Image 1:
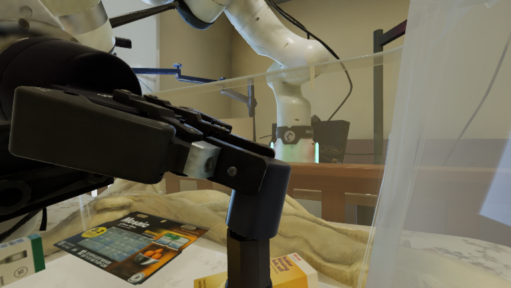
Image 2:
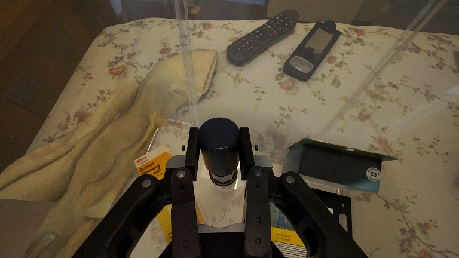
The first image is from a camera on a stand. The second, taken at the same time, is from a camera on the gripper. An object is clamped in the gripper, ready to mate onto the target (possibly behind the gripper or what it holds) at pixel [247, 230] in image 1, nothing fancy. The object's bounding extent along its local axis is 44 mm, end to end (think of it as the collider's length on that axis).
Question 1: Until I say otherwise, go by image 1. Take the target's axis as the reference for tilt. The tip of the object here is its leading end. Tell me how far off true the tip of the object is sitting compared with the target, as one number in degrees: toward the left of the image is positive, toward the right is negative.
13°

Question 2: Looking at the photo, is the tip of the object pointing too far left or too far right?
It's pointing too far left.

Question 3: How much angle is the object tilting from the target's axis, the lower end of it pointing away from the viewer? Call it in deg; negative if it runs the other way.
3

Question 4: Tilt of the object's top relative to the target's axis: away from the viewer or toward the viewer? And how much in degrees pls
3° toward

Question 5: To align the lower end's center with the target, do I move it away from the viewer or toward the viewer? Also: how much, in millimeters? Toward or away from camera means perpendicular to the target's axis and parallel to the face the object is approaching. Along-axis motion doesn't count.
1 mm away
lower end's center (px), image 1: [251, 224]
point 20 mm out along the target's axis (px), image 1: [246, 200]
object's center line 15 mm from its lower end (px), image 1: [256, 202]
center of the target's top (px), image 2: [221, 163]
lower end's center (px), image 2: [221, 158]
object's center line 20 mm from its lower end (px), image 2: [220, 148]
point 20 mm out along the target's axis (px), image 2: [220, 157]
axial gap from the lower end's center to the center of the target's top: 4 mm
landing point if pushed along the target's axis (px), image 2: [221, 160]
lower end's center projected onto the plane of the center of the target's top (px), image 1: [251, 231]

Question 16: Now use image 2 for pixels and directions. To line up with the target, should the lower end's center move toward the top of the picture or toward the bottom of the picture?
down
